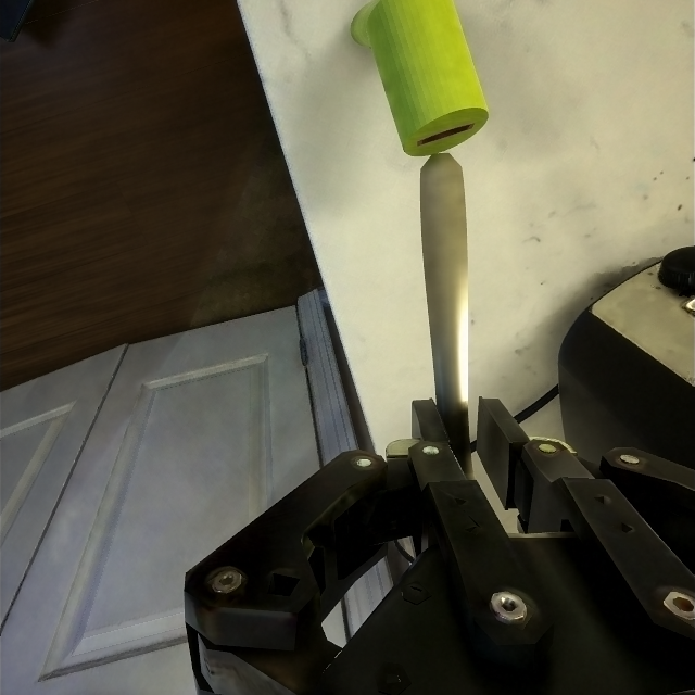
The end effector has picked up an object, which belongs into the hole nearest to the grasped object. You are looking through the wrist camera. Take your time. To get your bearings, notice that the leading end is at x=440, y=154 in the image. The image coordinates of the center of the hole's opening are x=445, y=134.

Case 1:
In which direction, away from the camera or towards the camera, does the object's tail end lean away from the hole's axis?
towards
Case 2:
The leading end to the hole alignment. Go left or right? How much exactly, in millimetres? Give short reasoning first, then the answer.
Leading end at x=440, y=154, hole at x=445, y=134
Gap along the axis ≈ 6.7 mm
Pushed straight in, it lands at x=435, y=138
Its miss has a component of 11.1 px left
Scale that way ≈ 2.72 px/mm
Offset = 11.1 / 2.72 = 4.1 mm
Final answer: right, 4.1 mm
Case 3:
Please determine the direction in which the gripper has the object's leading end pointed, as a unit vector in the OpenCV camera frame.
[-0.03, -1.00, 0.10]
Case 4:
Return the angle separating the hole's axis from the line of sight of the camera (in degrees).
69°
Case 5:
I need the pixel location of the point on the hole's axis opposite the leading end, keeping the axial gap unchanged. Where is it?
x=450, y=150
